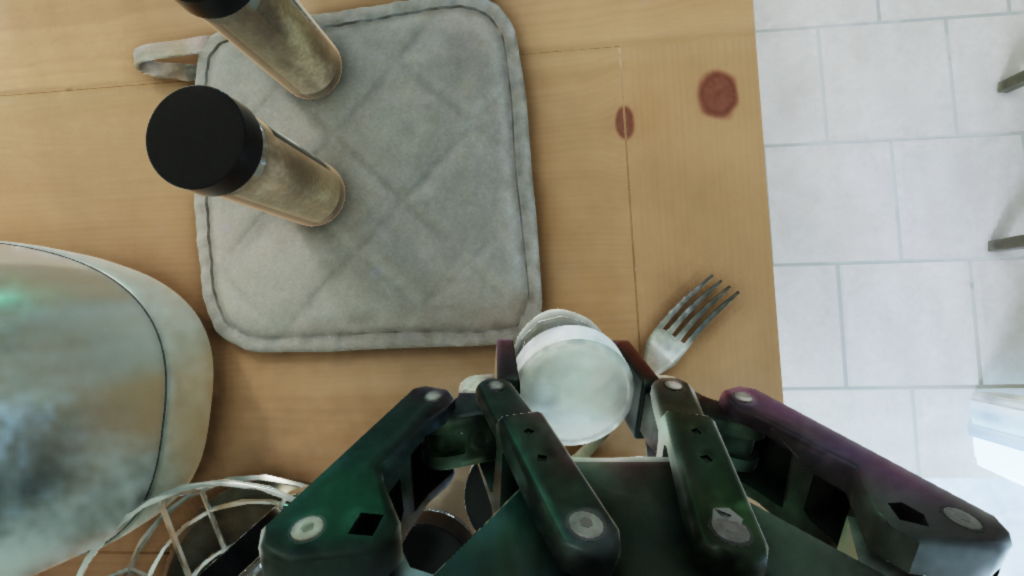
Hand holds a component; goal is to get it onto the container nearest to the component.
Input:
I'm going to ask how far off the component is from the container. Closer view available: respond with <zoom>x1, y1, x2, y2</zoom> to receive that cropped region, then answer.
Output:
<zoom>430, 250, 660, 480</zoom>
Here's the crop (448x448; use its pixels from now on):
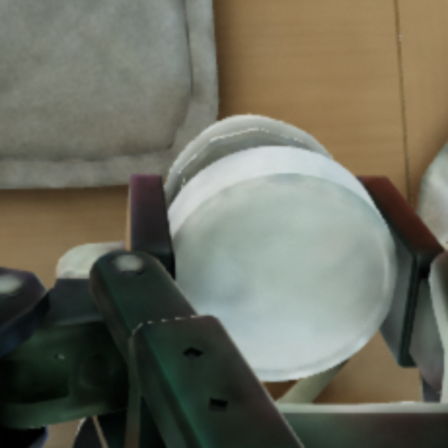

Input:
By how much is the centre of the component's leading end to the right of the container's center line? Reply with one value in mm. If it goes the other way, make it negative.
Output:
+2.0

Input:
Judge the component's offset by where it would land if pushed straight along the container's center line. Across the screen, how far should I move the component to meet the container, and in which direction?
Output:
2.0 mm to the left

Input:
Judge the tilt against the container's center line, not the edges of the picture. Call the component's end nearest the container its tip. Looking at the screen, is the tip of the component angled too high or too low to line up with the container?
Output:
Too high

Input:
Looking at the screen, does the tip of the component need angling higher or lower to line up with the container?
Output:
Lower

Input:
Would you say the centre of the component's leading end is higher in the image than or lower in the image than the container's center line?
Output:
Lower

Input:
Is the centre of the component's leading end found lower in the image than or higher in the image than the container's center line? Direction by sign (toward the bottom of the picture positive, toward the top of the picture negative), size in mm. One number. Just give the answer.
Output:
+4.0

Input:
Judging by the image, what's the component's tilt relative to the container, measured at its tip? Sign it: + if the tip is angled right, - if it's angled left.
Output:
-6°

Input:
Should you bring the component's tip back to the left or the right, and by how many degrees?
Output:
The right, 6°
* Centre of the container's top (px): (257, 219)
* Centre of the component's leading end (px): (269, 247)
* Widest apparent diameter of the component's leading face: 222 px
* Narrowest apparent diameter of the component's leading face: 194 px
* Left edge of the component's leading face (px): (158, 252)
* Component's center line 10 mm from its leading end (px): (279, 276)

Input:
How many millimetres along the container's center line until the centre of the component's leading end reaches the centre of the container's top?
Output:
Hard to tell when looking along the axis: about 2 to 20 mm. A look from the side would help.
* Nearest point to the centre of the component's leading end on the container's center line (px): (259, 226)
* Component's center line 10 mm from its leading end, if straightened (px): (273, 257)
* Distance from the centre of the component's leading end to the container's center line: 4.4 mm
